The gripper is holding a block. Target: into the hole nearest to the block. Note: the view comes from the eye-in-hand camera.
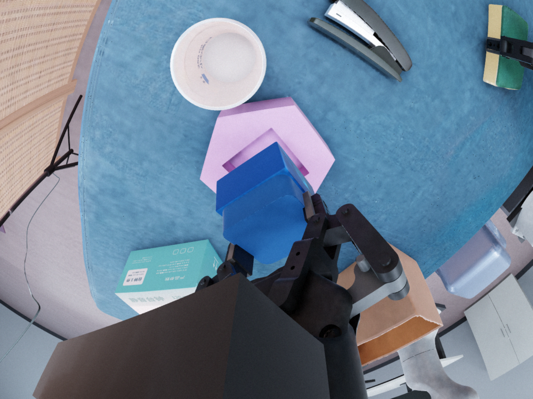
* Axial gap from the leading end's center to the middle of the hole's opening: 49.8 mm
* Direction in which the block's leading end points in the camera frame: [-0.13, -0.67, 0.73]
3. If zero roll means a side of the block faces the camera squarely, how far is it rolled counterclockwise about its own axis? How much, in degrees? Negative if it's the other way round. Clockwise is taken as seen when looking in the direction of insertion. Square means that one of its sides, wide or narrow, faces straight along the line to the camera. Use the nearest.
26
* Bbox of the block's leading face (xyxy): [216, 140, 312, 218]
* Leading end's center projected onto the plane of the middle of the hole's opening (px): (265, 159)
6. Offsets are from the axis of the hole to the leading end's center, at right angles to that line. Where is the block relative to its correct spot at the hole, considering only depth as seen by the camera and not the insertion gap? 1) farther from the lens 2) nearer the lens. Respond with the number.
2
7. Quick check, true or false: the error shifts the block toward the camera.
True
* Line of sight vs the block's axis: 40°
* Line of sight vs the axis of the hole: 30°
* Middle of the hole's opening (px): (266, 169)
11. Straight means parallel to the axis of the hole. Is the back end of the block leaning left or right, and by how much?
Right, 6°
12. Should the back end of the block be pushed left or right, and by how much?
Left, 6°
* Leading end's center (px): (266, 184)
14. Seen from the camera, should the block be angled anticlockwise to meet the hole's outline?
Yes
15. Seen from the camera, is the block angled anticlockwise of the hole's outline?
No
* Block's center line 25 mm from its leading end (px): (270, 202)
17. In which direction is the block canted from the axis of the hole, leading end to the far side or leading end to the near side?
Near side
